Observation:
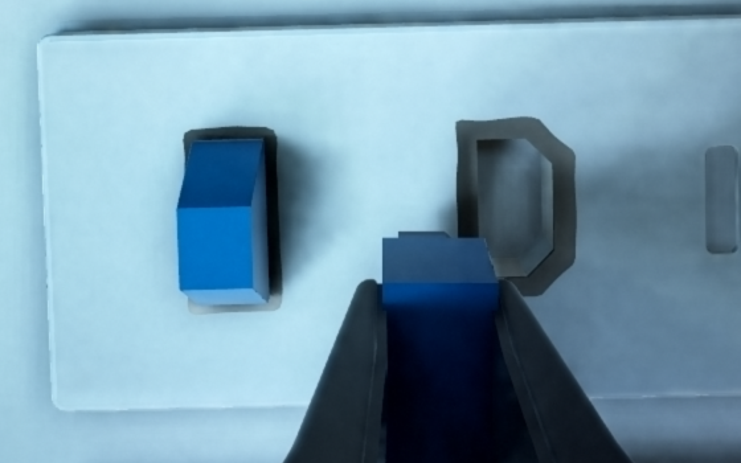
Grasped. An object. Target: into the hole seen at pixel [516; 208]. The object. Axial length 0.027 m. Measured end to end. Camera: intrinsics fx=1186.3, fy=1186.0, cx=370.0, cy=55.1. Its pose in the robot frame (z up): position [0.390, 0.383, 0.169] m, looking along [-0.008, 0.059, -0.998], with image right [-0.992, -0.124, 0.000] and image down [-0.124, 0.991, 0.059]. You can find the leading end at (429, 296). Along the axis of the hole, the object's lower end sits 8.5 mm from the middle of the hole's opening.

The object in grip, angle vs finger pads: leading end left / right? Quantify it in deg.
0°
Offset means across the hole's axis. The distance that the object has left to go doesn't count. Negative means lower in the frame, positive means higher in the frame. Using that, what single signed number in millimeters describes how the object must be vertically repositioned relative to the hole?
+9 mm
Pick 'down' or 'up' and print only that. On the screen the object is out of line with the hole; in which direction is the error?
down
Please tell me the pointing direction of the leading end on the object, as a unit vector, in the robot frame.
[0.00, -0.07, -1.00]
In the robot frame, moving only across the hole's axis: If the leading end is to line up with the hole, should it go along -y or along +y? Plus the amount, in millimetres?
-y, 11 mm
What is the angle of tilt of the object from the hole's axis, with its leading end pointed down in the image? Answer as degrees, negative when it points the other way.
-4
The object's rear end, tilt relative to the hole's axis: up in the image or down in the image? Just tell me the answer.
Down
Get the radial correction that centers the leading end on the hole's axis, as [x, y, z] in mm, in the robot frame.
[-10.5, -10.7, 0.0]
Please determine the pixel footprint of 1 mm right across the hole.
7.6
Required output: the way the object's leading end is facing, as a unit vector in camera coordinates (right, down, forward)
[0.01, -0.13, 0.99]
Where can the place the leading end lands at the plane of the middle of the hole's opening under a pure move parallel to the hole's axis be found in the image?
(426, 279)
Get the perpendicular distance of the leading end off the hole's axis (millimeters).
15 mm
